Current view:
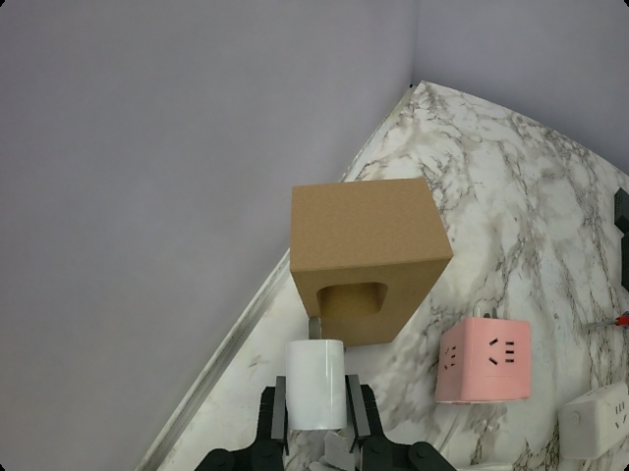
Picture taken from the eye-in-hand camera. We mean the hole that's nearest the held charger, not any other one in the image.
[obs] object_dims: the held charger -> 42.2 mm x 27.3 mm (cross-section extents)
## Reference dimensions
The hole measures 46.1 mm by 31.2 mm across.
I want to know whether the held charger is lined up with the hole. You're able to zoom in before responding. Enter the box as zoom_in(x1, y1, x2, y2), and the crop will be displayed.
zoom_in(220, 240, 440, 460)
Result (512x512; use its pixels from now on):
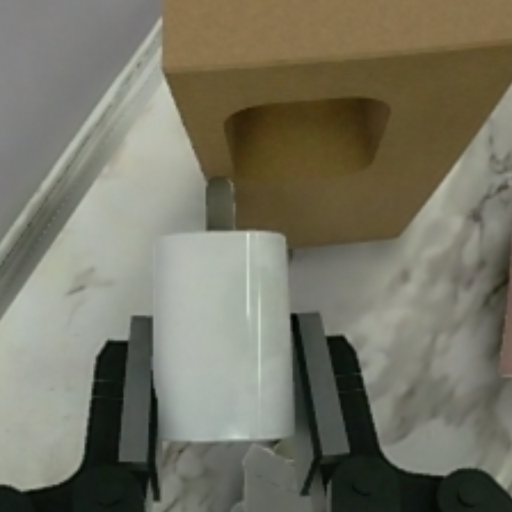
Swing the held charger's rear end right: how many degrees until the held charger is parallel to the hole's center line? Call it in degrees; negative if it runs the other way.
0
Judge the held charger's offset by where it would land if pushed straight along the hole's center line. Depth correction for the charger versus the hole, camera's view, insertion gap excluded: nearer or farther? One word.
nearer
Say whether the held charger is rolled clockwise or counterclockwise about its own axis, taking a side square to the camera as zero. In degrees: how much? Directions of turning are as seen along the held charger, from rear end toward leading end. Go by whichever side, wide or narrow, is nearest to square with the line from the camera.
counterclockwise, 2°
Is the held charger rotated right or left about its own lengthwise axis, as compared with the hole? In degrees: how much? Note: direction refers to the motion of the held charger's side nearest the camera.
right, 3°
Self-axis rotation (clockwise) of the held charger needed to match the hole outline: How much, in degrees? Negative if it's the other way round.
-3
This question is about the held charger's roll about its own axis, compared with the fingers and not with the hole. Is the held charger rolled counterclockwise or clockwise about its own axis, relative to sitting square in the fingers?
counterclockwise
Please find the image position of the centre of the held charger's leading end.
(221, 185)
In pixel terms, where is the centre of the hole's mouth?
(305, 147)
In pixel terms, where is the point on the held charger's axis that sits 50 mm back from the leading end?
(225, 398)
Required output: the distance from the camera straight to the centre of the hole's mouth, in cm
12.8 cm
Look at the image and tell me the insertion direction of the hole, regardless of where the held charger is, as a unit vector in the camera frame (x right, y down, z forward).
[-0.03, -0.82, 0.57]
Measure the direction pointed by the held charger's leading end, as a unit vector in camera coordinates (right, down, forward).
[-0.02, -0.82, 0.58]
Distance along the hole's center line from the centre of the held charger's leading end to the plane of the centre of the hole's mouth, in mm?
0.3 mm
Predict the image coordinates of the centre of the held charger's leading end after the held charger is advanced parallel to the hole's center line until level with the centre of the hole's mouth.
(220, 184)
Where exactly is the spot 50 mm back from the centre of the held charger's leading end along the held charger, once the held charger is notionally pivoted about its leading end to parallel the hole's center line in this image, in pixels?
(227, 398)
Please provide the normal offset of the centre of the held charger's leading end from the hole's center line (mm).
29.1 mm
